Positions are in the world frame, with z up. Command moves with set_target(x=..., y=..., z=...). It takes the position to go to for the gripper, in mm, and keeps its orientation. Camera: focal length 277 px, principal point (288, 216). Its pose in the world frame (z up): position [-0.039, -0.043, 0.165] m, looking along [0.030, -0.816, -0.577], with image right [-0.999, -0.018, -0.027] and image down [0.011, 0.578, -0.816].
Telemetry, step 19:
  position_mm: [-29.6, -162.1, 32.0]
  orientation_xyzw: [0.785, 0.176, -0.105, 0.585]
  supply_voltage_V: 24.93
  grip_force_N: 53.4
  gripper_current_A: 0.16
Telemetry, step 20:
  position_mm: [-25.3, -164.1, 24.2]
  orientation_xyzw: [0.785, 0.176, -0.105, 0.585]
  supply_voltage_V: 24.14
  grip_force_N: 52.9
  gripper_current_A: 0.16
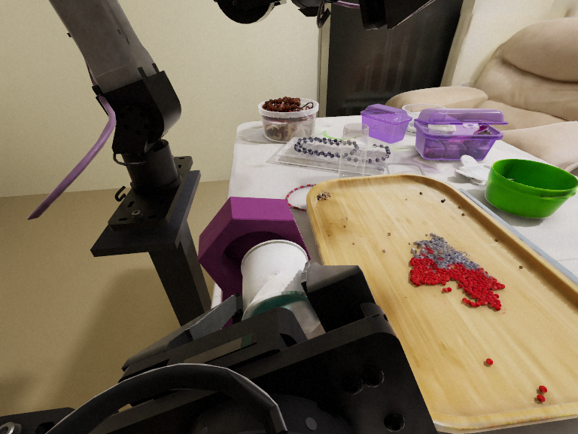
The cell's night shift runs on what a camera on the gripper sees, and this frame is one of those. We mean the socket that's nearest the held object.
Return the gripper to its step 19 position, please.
set_target(x=-29.6, y=-162.1, z=32.0)
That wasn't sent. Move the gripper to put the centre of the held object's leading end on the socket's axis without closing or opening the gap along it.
set_target(x=-14.0, y=-161.3, z=28.8)
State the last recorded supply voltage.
24.14 V
